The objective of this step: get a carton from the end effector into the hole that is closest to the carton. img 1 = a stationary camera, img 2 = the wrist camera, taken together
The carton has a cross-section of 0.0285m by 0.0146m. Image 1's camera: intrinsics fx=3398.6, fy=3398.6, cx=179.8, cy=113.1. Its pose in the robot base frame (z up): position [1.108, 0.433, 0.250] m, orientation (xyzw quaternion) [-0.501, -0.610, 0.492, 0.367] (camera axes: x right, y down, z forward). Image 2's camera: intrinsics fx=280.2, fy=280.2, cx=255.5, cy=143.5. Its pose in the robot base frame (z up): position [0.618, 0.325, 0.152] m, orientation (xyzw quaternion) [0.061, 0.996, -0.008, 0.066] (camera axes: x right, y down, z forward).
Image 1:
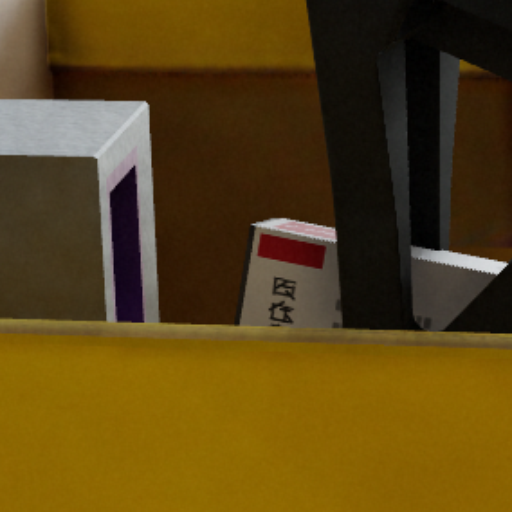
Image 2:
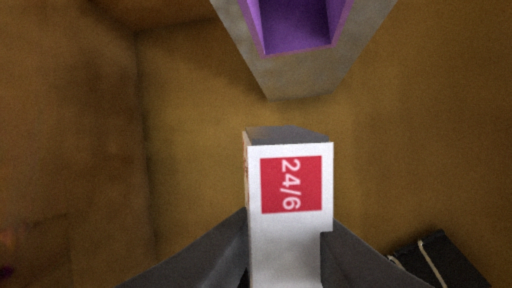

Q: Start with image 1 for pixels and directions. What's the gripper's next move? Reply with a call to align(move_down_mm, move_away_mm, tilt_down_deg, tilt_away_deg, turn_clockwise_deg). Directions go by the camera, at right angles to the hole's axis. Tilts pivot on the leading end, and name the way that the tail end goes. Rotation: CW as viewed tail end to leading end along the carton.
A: align(-5.5, 5.4, -10, 3, -12)
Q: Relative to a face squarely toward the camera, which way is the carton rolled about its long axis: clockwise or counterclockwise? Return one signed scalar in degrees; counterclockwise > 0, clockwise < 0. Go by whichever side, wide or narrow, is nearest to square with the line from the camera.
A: 9
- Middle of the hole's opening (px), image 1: (127, 272)
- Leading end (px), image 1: (247, 310)
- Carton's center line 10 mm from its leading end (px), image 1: (309, 323)
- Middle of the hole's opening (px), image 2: (298, 24)
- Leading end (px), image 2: (277, 130)
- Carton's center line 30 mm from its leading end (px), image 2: (280, 259)
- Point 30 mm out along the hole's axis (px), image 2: (316, 171)
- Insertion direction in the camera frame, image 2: [-0.12, -0.99, 0.02]
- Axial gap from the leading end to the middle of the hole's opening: 20.6 mm
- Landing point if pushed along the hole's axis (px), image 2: (266, 36)
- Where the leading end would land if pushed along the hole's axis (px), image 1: (118, 307)
